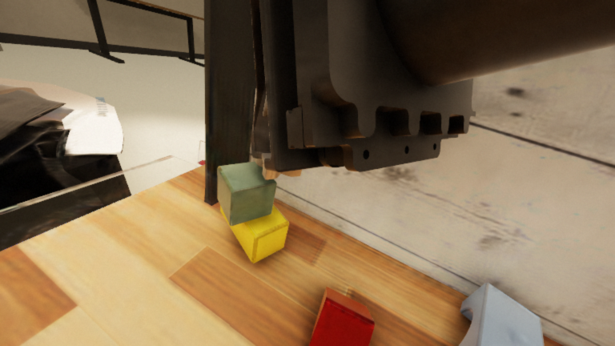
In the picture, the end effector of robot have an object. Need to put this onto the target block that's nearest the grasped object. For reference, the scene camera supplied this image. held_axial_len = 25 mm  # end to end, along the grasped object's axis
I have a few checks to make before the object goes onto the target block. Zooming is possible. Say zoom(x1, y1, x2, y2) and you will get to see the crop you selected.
zoom(160, 80, 340, 260)
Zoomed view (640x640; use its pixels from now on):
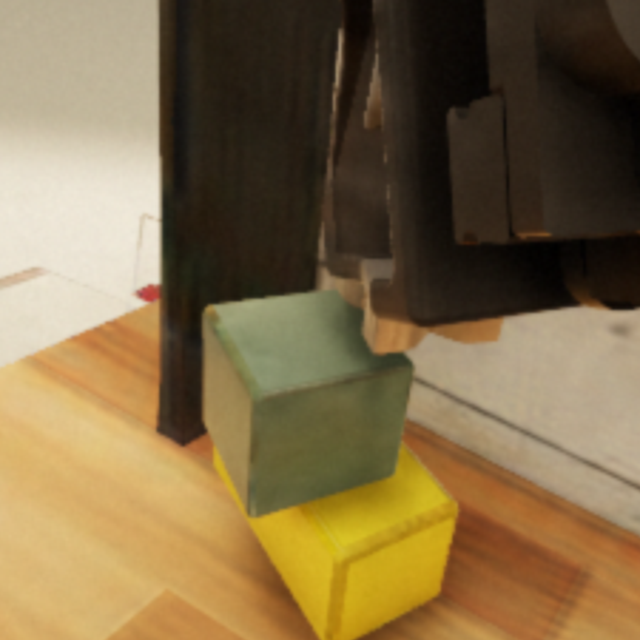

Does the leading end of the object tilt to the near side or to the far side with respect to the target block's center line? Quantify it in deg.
0°

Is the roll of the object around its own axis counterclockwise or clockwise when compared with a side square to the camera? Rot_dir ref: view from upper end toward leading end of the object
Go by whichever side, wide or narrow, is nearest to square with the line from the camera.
counterclockwise

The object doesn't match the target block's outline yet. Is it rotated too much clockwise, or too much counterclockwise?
It's rotated too much clockwise.

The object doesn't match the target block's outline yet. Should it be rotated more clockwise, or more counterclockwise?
It should be rotated more counterclockwise.

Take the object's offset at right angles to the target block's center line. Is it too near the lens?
No
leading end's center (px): x=415, y=312
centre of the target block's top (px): x=309, y=333
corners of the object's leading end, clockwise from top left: x=332, y=284, x=448, y=277, x=500, y=341, x=373, y=355
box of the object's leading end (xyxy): [332, 277, 500, 355]
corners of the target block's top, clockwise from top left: x=201, y=303, x=351, y=284, x=418, y=363, x=254, y=397
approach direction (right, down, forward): [-0.22, 0.83, 0.51]
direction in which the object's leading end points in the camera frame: [-0.22, 0.83, 0.51]
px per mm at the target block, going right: 5.6
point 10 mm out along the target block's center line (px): x=313, y=286
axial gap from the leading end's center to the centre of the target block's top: 0.4 cm
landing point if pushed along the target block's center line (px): x=412, y=331
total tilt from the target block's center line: 0°
